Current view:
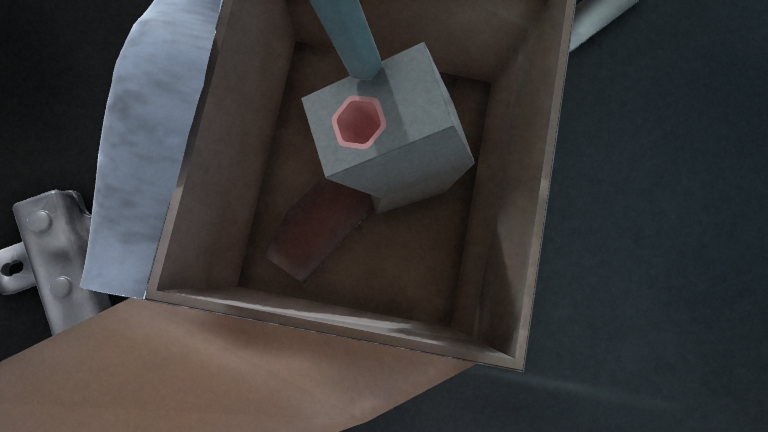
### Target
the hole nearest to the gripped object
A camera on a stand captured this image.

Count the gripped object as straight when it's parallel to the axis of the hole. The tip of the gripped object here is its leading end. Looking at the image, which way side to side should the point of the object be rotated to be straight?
Right
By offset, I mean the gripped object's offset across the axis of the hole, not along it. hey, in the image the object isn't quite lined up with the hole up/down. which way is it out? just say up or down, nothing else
up
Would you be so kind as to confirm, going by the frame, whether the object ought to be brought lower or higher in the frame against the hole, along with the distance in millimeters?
Lower, 13 mm
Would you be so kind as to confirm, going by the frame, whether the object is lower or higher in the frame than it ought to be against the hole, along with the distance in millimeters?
Higher, 13 mm
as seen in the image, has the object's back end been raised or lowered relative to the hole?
it's been raised.
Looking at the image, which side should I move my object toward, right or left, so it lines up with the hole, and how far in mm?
Left, 2 mm
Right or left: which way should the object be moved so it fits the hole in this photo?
left
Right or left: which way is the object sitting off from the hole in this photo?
right
